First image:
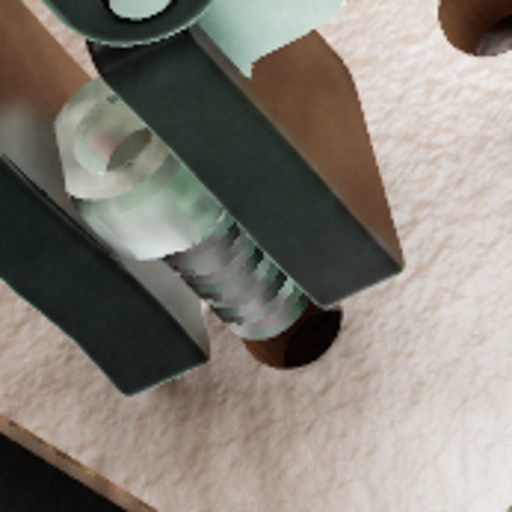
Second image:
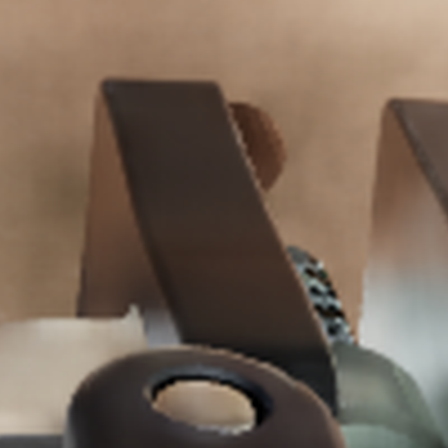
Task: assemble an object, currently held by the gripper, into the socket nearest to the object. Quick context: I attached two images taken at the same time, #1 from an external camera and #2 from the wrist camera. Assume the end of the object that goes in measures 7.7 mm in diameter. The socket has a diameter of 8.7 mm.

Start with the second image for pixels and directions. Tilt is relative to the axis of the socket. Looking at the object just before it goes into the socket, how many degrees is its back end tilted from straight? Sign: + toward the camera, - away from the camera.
+14°

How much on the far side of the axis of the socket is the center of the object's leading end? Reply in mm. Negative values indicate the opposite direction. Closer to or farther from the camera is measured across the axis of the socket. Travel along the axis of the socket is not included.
3
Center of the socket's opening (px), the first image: (290, 317)
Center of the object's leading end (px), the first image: (266, 295)
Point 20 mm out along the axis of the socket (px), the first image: (209, 236)
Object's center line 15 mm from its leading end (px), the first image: (177, 199)
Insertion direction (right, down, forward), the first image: [0.30, 0.26, 0.92]
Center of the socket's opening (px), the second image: (218, 157)
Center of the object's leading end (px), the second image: (269, 301)
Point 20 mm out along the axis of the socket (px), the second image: (292, 370)
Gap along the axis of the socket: 11 mm
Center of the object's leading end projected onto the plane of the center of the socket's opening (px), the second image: (229, 187)
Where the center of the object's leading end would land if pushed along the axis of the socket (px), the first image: (310, 338)
